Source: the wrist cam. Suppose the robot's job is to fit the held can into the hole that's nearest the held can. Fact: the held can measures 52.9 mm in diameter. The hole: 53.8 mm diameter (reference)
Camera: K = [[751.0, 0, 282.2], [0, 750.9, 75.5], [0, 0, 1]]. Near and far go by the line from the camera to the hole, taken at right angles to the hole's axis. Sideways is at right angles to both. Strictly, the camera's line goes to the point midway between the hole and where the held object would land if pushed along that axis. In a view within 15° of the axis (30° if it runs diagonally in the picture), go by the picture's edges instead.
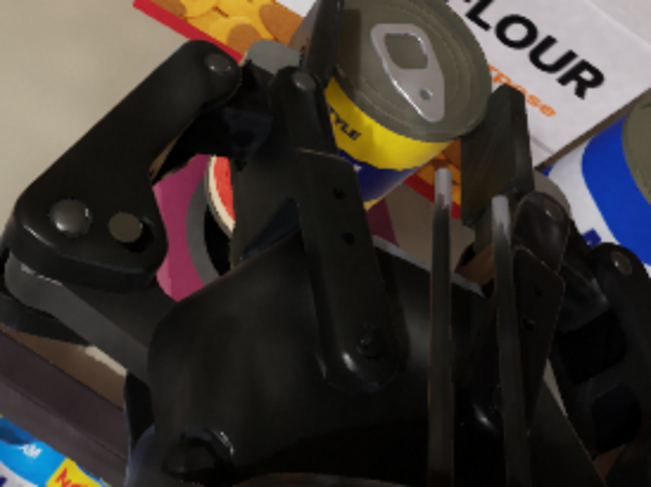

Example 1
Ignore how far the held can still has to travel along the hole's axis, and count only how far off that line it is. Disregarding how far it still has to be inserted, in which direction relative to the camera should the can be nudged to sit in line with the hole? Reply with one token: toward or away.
toward
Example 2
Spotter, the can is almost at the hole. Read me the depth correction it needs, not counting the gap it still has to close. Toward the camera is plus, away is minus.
+8.5 mm
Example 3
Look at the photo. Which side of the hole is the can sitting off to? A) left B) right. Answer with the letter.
A
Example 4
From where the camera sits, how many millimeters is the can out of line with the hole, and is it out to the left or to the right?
11.6 mm, to the left
